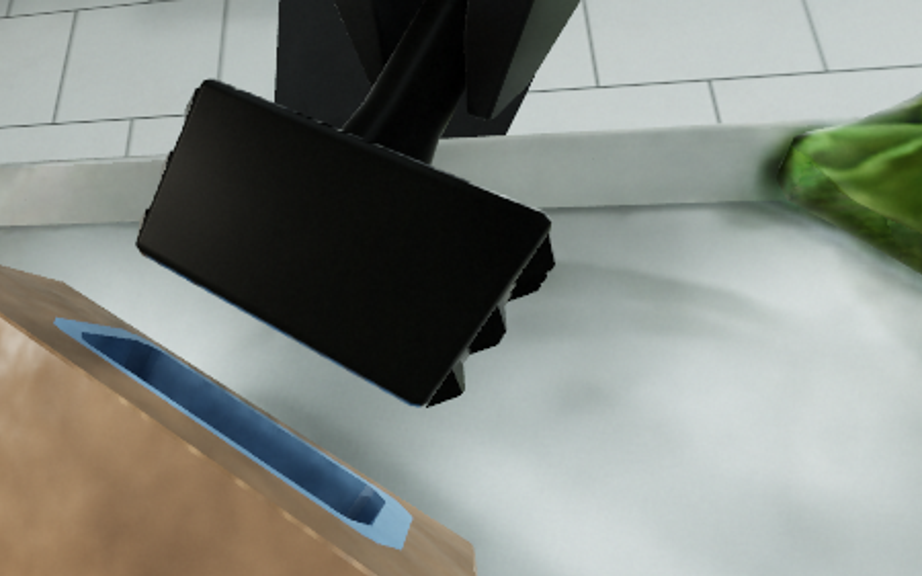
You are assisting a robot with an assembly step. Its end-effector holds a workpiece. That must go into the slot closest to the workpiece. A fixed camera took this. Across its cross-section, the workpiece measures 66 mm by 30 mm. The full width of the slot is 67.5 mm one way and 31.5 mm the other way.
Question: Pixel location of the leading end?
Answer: (285, 329)

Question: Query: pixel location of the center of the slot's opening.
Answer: (233, 416)

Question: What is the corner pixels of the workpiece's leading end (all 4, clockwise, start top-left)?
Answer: (126, 247), (194, 273), (436, 407), (424, 415)

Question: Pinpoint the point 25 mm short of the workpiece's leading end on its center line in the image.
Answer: (359, 196)

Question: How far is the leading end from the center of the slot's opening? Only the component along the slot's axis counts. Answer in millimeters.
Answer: 19.3 mm

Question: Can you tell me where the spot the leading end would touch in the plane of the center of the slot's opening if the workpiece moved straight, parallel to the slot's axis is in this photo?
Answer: (235, 415)

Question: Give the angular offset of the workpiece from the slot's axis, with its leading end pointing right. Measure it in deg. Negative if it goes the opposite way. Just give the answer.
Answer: 1
